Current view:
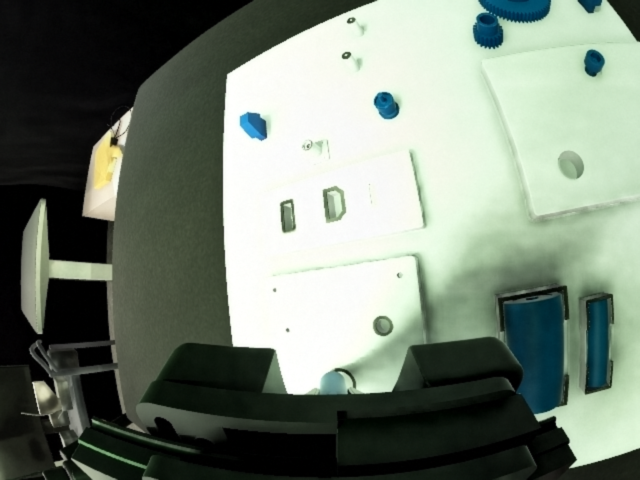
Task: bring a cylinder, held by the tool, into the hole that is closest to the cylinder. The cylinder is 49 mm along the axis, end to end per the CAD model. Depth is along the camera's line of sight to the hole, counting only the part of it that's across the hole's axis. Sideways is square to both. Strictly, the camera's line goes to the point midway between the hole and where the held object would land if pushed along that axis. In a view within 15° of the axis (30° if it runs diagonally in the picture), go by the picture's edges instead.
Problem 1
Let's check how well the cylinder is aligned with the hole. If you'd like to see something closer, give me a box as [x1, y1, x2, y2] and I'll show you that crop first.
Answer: [280, 330, 380, 430]
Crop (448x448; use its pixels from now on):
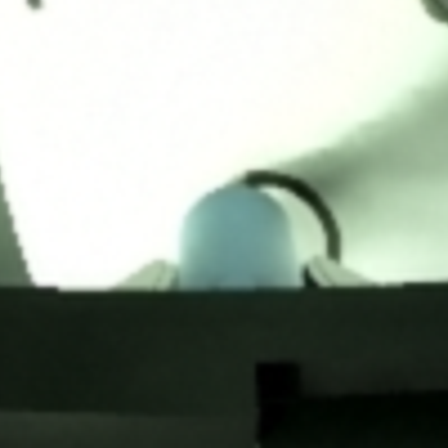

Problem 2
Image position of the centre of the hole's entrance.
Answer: (272, 240)

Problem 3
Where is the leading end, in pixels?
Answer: (236, 237)

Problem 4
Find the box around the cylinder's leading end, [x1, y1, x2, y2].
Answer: [179, 184, 293, 289]

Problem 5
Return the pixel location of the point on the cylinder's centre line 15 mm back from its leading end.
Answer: (237, 268)

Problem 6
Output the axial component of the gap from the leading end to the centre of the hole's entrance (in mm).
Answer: 8

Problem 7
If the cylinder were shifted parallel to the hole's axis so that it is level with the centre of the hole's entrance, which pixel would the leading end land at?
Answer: (259, 221)

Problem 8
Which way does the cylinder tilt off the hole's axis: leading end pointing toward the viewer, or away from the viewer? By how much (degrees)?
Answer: 24° away

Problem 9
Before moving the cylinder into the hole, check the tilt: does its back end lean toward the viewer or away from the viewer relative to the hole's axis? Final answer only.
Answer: Toward
